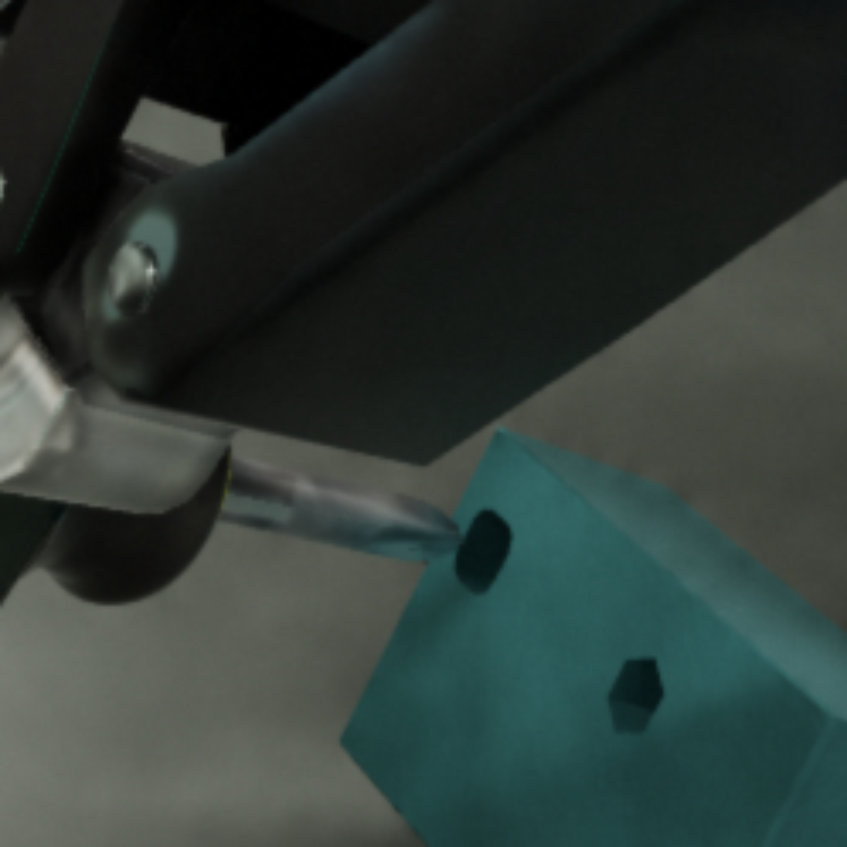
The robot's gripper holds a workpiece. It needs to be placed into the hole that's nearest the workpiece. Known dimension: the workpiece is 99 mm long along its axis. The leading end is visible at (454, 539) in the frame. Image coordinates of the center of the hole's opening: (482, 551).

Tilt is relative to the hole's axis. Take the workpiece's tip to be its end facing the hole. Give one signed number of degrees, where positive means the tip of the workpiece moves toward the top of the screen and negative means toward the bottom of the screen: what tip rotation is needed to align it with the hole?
-4

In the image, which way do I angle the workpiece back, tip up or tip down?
Tip down

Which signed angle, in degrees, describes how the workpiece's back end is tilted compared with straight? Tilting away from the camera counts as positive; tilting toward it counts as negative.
-11°

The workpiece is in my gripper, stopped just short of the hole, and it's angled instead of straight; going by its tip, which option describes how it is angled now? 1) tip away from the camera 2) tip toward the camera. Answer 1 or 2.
1

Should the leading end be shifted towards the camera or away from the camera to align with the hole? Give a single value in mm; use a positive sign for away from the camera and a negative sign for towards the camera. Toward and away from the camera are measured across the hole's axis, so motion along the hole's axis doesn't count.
-1

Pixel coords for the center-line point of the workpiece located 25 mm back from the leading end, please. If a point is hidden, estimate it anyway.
(267, 497)

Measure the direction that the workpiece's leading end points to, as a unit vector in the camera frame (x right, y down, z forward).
[0.72, 0.19, 0.67]

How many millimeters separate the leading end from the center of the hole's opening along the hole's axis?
3 mm

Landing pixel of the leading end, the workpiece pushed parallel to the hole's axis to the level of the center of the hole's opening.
(479, 547)

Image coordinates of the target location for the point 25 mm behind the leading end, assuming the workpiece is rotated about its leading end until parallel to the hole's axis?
(242, 468)
